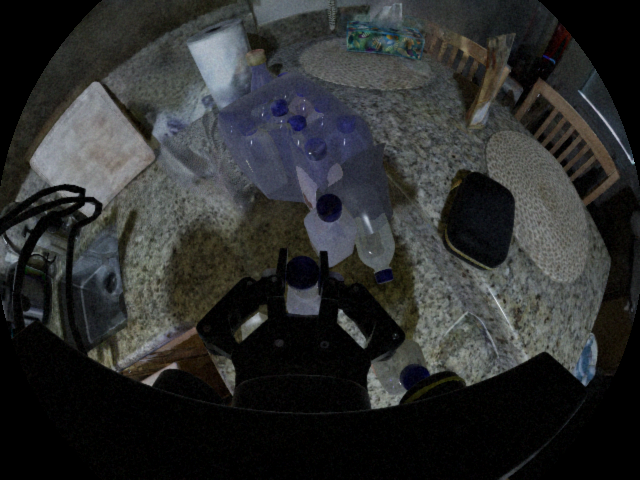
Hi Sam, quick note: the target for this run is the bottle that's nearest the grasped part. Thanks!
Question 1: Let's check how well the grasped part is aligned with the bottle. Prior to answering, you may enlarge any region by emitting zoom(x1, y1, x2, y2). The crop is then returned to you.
zoom(250, 230, 350, 330)
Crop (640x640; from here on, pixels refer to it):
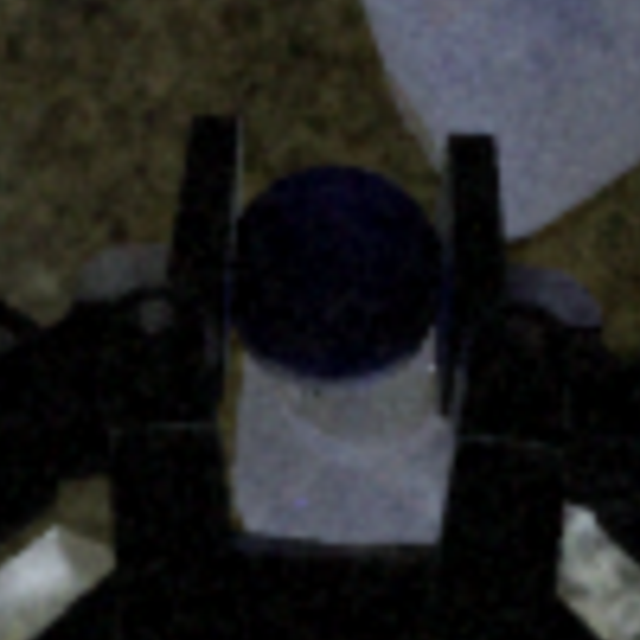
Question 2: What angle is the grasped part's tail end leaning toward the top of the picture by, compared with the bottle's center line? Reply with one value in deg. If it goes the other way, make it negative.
-1
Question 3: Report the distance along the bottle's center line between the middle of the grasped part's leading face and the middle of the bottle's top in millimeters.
Unclear when looking along the axis: about 4 to 28 mm. A side view would help.
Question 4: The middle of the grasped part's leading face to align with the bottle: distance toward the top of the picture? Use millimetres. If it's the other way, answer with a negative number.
-6.8
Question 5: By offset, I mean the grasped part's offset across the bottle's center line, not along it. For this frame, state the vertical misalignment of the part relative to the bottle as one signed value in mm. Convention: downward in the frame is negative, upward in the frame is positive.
+6.8 mm
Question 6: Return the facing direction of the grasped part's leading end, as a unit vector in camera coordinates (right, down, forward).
[-0.09, 0.32, 0.94]
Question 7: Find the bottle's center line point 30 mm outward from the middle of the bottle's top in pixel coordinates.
(322, 330)
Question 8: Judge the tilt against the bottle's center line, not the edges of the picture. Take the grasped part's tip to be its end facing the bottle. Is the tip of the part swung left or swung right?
It's swung left.
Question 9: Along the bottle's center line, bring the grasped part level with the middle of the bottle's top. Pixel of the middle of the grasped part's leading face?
(353, 318)
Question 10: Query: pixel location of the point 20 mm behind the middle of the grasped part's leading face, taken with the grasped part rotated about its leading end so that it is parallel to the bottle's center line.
(309, 265)
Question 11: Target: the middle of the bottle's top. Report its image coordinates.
(352, 359)
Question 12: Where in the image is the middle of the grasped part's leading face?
(332, 292)
